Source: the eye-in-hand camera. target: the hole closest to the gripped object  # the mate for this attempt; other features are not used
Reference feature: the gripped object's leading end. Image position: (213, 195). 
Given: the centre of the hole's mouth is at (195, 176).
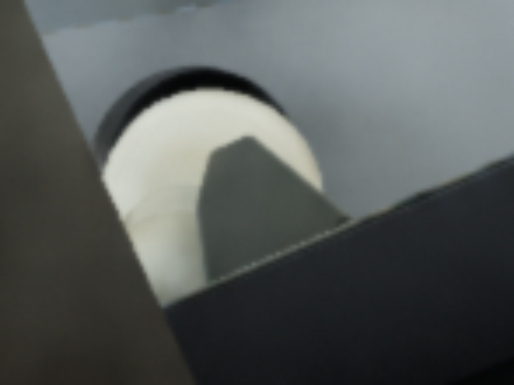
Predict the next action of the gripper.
Swing the gripped object's back end 3 degrees to the right and 12 degrees toward the top of the picture, pivoting on its leading end. Shift the gripped object 2.2 mm to the left and 1.6 mm toward the top of the picture. Then guide it straight in.
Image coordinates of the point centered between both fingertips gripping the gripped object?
(170, 238)
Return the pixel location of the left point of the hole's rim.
(86, 175)
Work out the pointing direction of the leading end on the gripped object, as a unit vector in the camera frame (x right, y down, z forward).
[0.12, -0.09, 0.99]
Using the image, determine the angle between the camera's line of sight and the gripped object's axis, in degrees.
16
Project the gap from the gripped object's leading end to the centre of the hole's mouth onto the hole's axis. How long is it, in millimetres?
Hard to tell when looking along the axis: roughly 0 to 16 mm. A look from the side would settle it.
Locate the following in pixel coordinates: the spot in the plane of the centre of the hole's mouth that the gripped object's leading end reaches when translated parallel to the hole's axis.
(217, 192)
